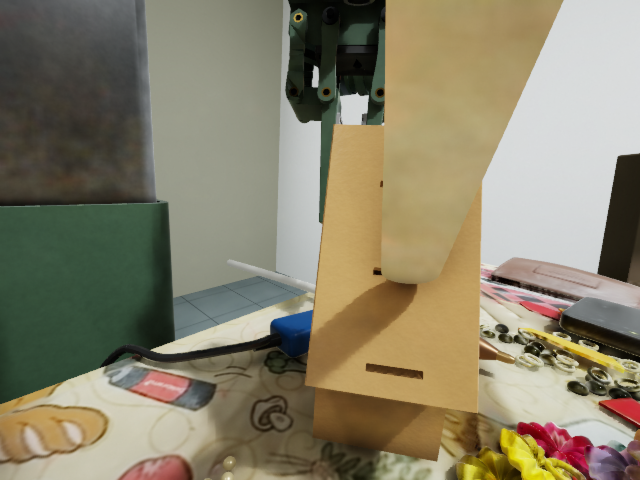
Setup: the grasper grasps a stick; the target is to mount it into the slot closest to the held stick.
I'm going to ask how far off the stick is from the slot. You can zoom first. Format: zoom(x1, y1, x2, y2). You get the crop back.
zoom(260, 90, 520, 350)
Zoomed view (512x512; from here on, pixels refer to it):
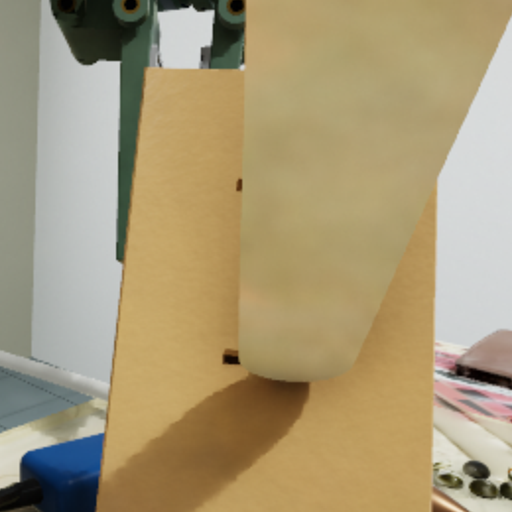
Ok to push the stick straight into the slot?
Not yet. Swing the stick's rear end 3° to the right and 19° toward the bottom of the picture, pivoting on its leading end. Shift the stick 1.9 mm to the left and 2.2 mm toward the top of the picture. Then slide it straight in.
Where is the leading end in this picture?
[290, 376]
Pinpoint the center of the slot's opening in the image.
[276, 361]
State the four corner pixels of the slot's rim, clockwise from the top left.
[223, 348], [331, 359], [330, 374], [222, 363]
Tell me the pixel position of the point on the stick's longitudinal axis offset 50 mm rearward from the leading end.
[346, 114]
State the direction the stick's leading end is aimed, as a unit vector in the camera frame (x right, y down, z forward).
[0.18, 0.49, 0.86]
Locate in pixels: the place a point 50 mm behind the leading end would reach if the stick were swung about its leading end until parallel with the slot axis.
[421, 341]
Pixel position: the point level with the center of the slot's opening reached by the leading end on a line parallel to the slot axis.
[290, 376]
